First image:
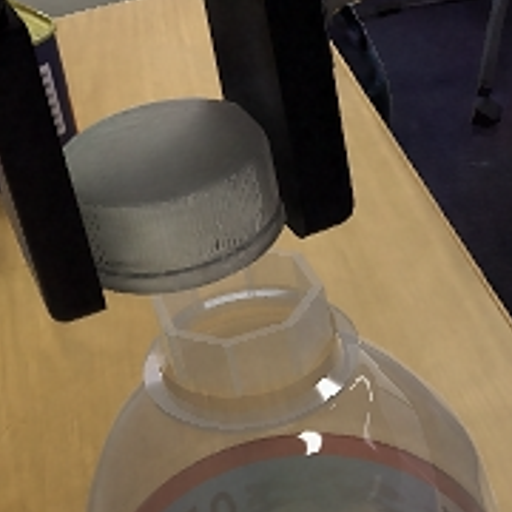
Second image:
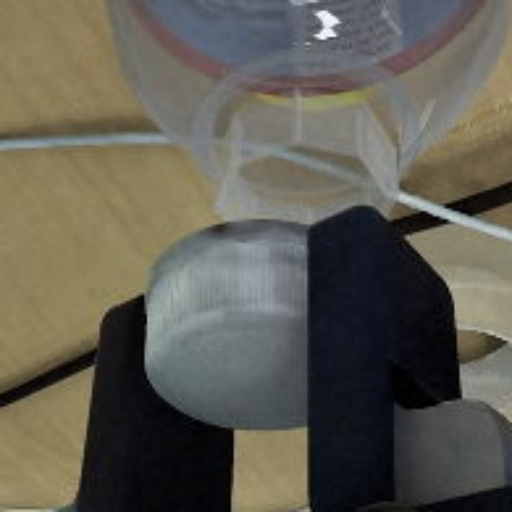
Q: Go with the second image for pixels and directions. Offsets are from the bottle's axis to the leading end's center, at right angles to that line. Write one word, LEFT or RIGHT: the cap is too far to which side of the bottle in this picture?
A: LEFT

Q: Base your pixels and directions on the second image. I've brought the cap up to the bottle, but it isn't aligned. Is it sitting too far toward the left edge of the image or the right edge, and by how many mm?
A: The left edge, 5.2 mm

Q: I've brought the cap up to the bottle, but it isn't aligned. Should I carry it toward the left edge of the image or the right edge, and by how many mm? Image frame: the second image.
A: The right edge, 5.2 mm

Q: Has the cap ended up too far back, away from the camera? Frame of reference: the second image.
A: Yes

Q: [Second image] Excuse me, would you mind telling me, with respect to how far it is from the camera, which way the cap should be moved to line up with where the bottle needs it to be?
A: Nearer the camera
